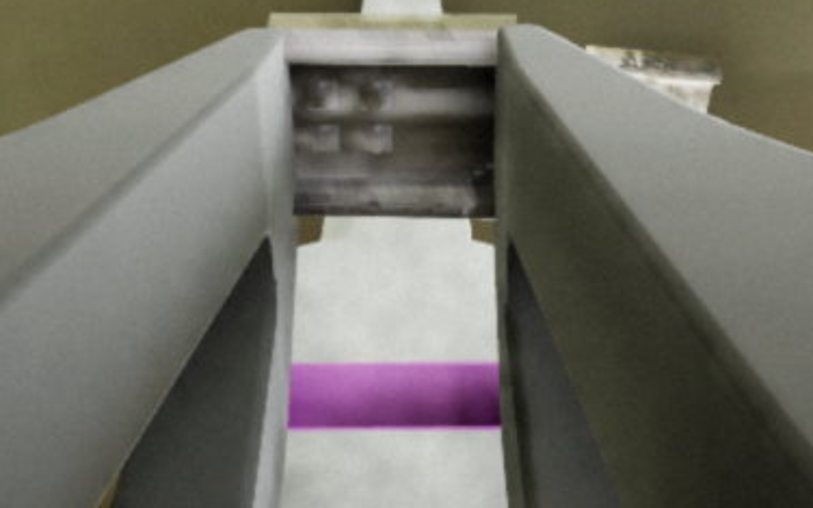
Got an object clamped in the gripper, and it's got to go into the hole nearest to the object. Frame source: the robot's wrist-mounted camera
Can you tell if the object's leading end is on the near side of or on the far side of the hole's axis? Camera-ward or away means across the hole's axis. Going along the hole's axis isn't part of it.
Near side
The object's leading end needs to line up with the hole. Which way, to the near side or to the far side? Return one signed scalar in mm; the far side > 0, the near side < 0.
2
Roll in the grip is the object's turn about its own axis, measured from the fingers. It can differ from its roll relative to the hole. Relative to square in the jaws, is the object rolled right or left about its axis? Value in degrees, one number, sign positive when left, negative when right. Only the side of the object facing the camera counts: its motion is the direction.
3
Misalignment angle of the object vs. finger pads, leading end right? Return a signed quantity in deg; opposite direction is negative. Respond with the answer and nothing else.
0
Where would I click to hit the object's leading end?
(396, 206)
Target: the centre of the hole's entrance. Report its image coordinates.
(391, 395)
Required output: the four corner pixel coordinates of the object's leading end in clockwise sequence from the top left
(284, 187), (513, 191), (513, 227), (276, 223)
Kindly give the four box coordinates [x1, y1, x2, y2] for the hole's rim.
[267, 364, 515, 427]
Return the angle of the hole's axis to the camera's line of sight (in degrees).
47 degrees
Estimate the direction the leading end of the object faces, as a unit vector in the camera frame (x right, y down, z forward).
[0.03, 0.86, 0.51]
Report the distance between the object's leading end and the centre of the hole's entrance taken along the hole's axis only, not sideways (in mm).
19 mm
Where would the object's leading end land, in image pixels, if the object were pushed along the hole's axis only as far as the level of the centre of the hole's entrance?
(402, 417)
